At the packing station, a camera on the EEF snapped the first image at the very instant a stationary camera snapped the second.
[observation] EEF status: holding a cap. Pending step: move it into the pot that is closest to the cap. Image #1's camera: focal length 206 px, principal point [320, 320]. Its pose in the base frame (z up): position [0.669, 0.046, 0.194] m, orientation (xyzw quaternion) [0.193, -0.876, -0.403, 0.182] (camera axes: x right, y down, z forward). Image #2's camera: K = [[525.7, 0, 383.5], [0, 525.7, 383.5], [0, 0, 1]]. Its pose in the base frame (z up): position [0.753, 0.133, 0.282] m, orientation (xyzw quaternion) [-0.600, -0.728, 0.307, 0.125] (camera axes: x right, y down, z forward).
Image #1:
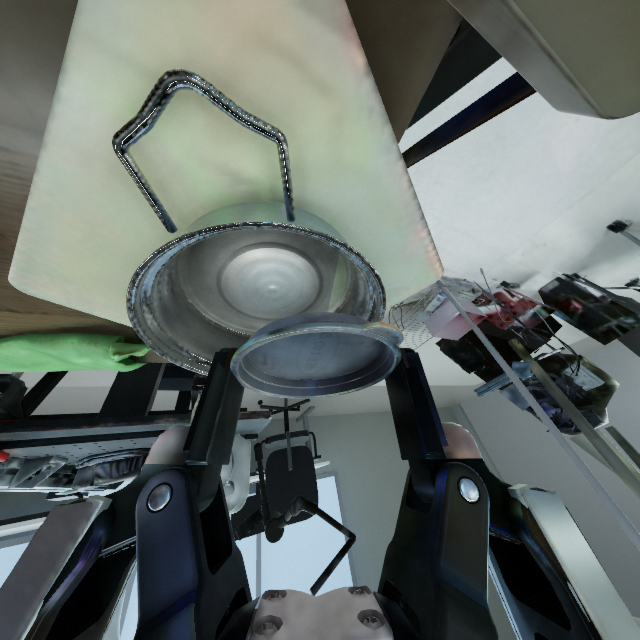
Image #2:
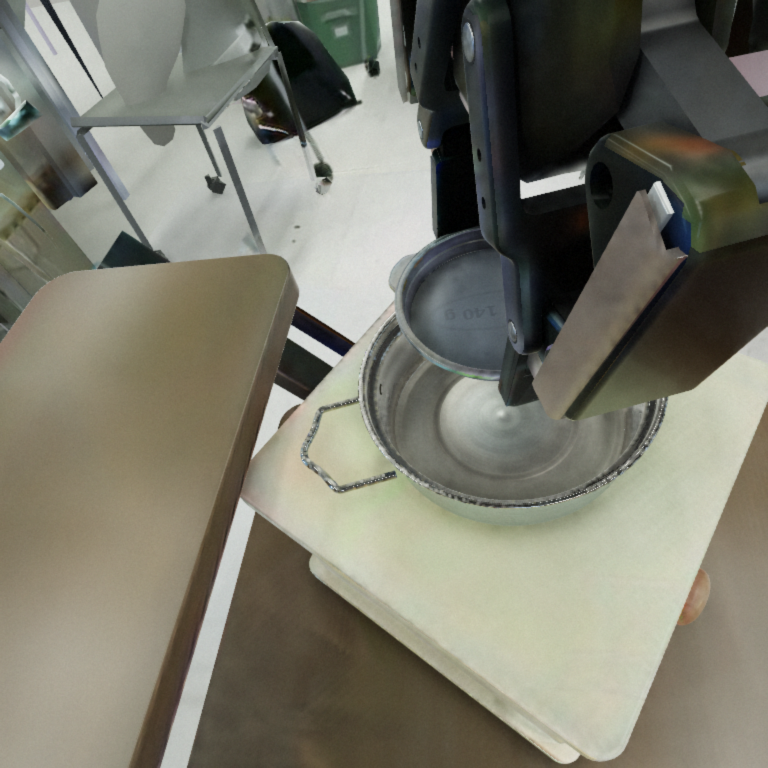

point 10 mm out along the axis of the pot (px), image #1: [275, 354]
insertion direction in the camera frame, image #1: [-0.16, -0.78, 0.61]
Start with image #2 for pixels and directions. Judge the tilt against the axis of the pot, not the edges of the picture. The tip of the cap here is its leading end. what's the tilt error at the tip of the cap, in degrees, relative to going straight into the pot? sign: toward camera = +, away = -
-4°
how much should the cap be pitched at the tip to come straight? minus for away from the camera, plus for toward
+4°
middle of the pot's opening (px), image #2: [503, 368]
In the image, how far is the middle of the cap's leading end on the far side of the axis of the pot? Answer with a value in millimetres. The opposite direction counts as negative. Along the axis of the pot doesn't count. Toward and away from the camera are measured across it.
+17
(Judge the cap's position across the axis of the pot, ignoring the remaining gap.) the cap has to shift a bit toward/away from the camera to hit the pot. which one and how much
toward, 17 mm
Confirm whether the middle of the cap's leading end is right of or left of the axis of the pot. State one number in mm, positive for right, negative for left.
-2
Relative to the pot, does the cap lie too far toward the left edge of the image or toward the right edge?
It lies too far toward the left edge.
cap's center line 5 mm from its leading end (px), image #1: [317, 364]
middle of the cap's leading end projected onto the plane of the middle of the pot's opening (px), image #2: [495, 330]
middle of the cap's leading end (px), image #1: [316, 354]
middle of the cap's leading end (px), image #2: [494, 309]
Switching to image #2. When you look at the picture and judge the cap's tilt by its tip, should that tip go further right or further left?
The tip should go further right.
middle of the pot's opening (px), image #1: [274, 334]
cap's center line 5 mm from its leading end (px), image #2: [495, 299]
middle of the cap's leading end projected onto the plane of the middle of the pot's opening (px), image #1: [312, 334]
